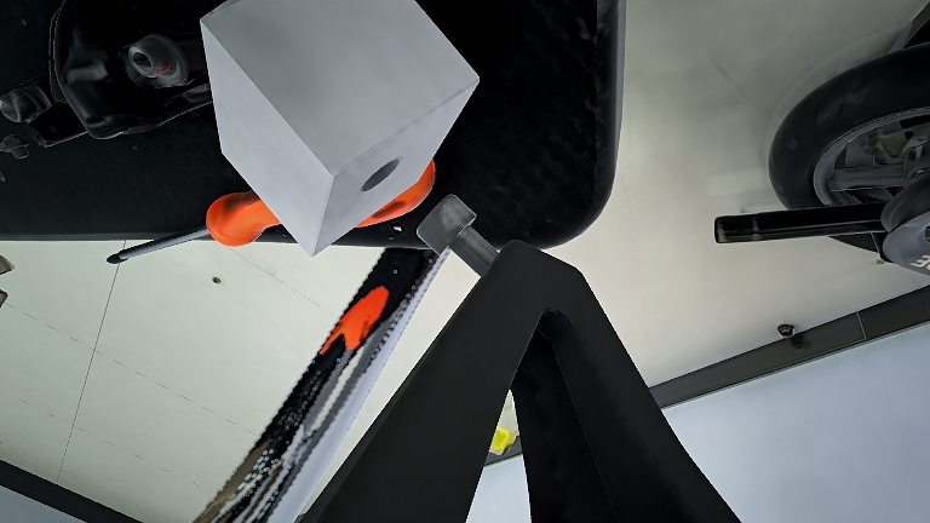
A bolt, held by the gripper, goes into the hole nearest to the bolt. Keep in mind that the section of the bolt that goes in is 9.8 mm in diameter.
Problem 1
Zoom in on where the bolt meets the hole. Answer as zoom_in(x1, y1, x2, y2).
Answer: zoom_in(220, 40, 550, 370)
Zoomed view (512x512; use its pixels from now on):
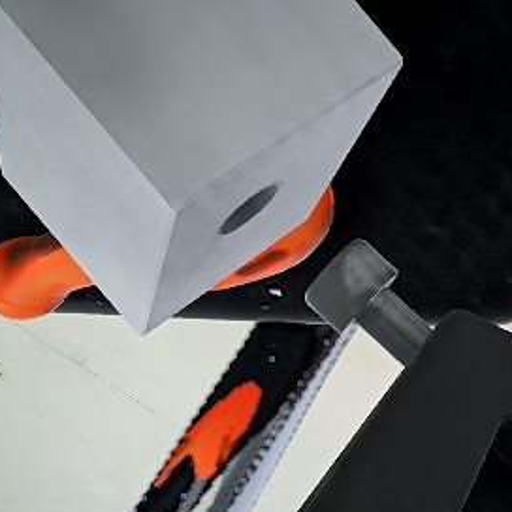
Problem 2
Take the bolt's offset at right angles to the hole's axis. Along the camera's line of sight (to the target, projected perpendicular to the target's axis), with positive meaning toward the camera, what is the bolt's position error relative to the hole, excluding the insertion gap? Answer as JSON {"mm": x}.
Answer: {"mm": 16.1}
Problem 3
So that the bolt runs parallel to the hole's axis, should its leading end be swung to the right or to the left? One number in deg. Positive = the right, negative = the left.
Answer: 7
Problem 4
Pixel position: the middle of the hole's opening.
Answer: (249, 210)
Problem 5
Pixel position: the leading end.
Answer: (331, 267)
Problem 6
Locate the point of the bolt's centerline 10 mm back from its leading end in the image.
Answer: (395, 327)
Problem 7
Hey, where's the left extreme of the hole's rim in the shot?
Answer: (219, 235)
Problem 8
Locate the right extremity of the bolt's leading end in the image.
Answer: (360, 236)
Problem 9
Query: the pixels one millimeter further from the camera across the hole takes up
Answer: 1.6
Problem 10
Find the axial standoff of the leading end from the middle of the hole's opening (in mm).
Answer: 14.5 mm
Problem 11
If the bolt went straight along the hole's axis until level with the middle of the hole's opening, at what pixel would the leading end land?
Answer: (248, 170)
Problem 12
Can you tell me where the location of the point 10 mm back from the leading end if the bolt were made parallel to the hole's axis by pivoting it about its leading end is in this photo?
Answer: (388, 334)
